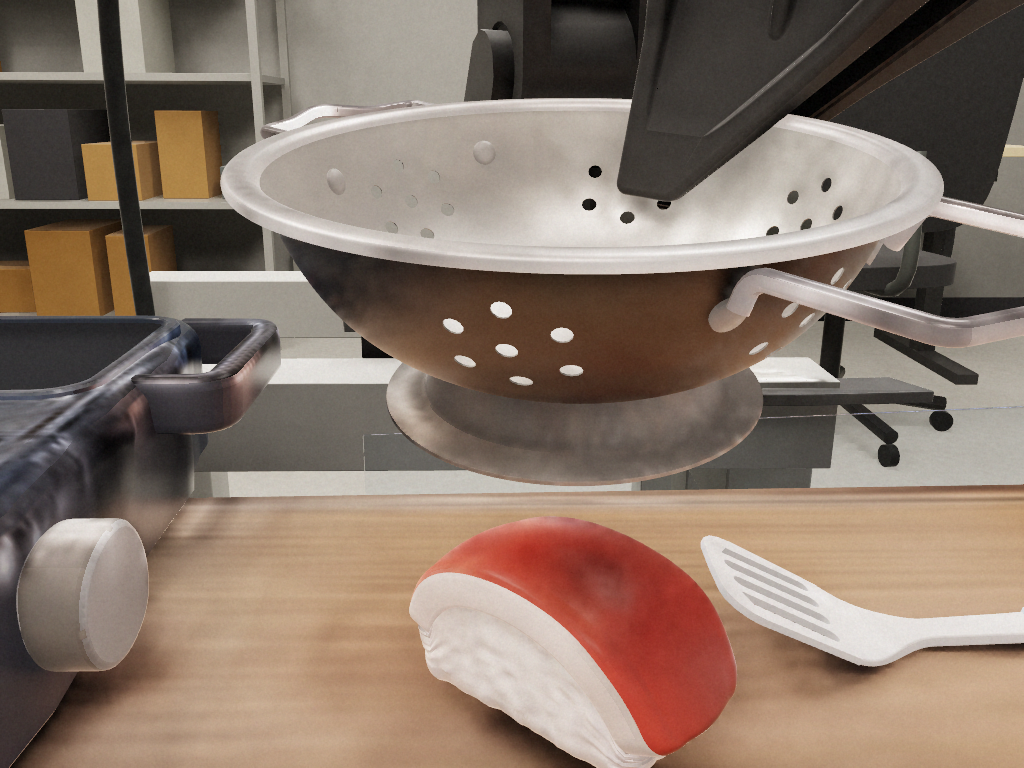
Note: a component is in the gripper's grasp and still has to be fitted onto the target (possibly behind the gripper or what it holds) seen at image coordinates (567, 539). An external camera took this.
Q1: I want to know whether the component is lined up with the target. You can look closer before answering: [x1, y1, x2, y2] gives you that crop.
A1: [180, 130, 790, 740]
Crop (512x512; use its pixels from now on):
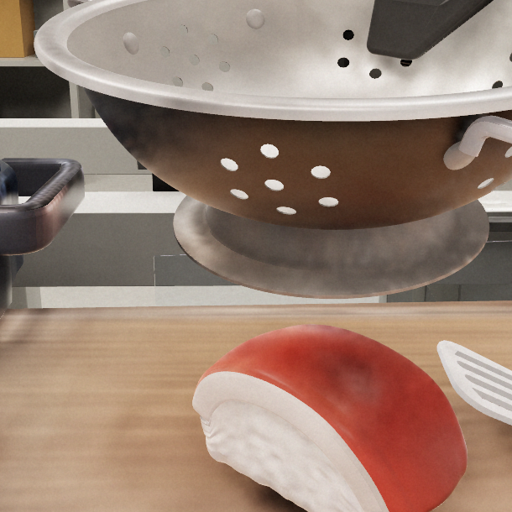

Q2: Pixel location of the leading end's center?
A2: (329,216)

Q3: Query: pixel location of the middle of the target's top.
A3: (325,343)

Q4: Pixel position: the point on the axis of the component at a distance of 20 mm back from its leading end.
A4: (330,118)

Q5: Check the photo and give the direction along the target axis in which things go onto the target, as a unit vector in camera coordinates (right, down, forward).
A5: [0.00, 0.96, 0.29]

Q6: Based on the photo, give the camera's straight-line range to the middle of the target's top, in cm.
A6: 16.0 cm

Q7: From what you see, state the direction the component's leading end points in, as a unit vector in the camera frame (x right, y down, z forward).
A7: [0.01, 0.90, 0.44]

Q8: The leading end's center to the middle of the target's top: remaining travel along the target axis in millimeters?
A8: 28.4 mm

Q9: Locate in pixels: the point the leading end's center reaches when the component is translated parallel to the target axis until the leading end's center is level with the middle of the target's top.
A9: (325,348)

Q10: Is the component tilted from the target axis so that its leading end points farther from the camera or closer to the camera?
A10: Farther

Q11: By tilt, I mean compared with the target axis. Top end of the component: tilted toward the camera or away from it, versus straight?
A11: Toward

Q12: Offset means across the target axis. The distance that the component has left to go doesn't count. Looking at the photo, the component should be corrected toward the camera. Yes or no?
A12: No

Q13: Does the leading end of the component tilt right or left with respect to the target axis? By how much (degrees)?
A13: 0°
